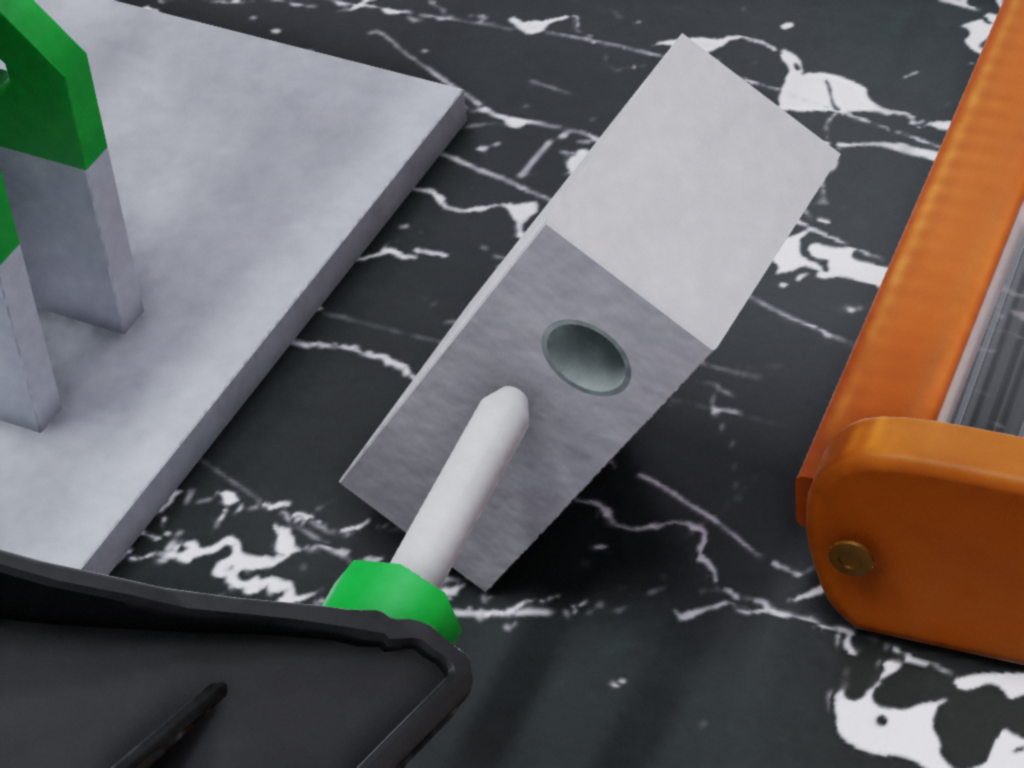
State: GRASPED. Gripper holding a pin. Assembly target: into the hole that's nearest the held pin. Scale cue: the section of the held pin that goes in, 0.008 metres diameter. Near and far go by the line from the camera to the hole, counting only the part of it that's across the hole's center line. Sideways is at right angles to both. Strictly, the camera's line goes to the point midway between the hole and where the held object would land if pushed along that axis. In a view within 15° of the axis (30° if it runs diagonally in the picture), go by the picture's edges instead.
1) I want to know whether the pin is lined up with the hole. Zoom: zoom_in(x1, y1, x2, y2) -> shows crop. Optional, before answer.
zoom_in(430, 230, 740, 540)
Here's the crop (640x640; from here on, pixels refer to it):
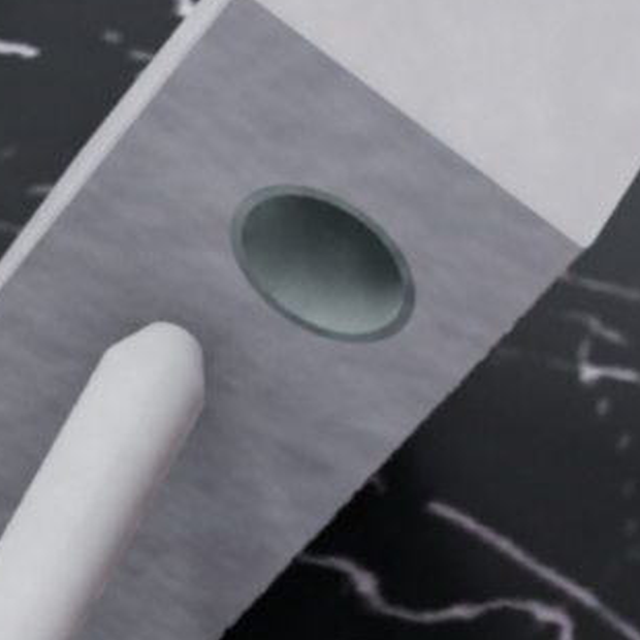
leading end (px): (174, 343)
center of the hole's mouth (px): (322, 264)
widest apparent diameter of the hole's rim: 180 px
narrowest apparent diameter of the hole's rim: 114 px
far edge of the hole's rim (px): (289, 311)
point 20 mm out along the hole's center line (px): (197, 448)
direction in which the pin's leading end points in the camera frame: [0.38, -0.68, 0.62]
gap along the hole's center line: 6 mm
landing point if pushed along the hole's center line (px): (213, 286)
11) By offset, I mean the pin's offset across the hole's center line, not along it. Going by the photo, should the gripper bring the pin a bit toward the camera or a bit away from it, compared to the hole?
A bit toward the camera, 9 mm.
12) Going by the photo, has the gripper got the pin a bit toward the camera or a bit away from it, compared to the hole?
A bit away from the camera, 9 mm.
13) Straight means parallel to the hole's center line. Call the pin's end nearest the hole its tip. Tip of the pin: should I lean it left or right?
Right.
